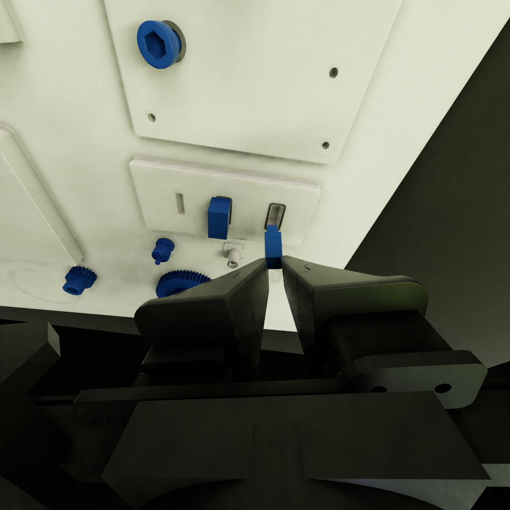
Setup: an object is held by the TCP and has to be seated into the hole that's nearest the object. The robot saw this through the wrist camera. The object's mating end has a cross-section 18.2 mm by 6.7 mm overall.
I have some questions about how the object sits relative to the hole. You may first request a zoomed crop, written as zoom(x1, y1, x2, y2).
zoom(230, 170, 330, 270)
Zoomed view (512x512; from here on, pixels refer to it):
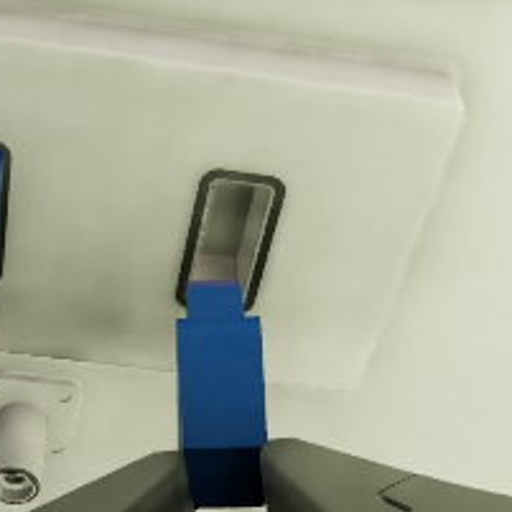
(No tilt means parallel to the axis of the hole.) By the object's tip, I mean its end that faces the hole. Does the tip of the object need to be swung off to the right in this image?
Yes.
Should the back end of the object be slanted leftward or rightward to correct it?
It should be slanted leftward.
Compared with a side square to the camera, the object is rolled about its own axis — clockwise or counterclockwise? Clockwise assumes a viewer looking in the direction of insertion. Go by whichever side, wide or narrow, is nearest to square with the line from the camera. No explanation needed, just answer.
Clockwise
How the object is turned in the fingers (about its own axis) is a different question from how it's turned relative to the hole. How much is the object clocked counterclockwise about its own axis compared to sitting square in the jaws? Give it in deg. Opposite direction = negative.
-7
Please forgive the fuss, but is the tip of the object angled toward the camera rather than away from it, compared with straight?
No
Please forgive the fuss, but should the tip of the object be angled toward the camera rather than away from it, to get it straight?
Yes
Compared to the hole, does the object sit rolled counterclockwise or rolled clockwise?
Counterclockwise
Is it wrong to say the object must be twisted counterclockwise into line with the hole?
Yes
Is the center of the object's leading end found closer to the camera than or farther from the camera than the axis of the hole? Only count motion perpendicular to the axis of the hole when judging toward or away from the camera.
Farther
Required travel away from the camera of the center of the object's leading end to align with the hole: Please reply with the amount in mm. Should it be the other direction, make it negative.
-4
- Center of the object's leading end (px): [212, 339]
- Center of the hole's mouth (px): [228, 245]
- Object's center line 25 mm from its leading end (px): [224, 473]
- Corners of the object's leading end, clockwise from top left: [186, 281], [240, 279], [236, 392], [186, 393]
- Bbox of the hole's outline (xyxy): [187, 181, 272, 305]
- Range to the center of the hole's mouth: 15.7 cm
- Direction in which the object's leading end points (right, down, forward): [0.00, -0.67, 0.74]
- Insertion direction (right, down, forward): [0.03, -0.72, 0.69]
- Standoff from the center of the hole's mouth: 14 mm
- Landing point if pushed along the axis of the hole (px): [209, 270]
